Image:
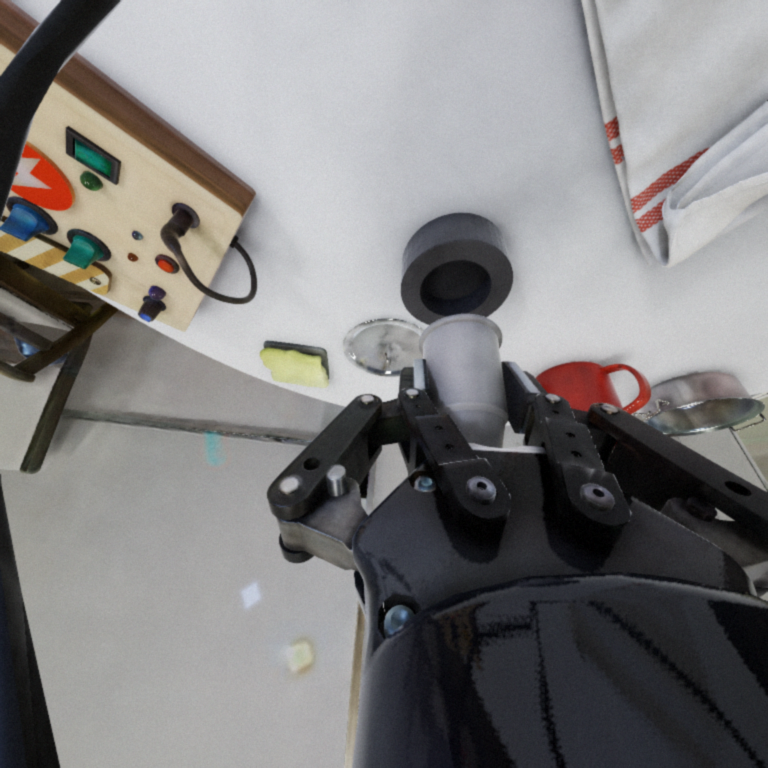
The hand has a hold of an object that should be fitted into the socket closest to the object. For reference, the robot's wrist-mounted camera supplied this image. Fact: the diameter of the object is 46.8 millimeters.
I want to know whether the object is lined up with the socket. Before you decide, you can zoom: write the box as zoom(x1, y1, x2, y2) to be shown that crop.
zoom(350, 170, 650, 470)
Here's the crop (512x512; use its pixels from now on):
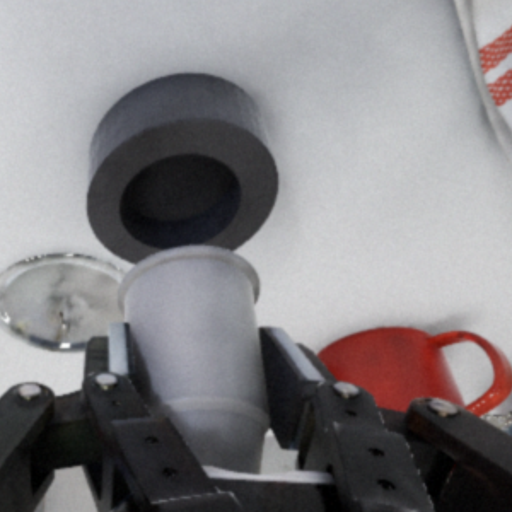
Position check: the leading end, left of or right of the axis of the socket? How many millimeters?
left, 0.4 mm
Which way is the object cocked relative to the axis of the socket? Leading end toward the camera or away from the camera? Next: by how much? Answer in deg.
toward, 1 deg
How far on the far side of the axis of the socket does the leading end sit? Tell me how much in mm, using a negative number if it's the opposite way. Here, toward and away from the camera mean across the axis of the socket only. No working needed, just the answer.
-13.0
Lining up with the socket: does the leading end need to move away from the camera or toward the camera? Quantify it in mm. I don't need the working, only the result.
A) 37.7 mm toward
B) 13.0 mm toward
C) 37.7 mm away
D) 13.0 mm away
D
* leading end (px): (186, 291)
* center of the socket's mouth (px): (178, 206)
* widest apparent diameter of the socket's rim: 124 px
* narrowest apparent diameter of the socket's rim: 93 px
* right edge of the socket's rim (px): (241, 195)
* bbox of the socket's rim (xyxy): [119, 154, 241, 249]
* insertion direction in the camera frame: [0.06, -0.85, 0.53]
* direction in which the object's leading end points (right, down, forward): [0.07, -0.85, 0.52]
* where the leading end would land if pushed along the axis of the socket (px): (175, 181)
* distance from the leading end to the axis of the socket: 13.0 mm
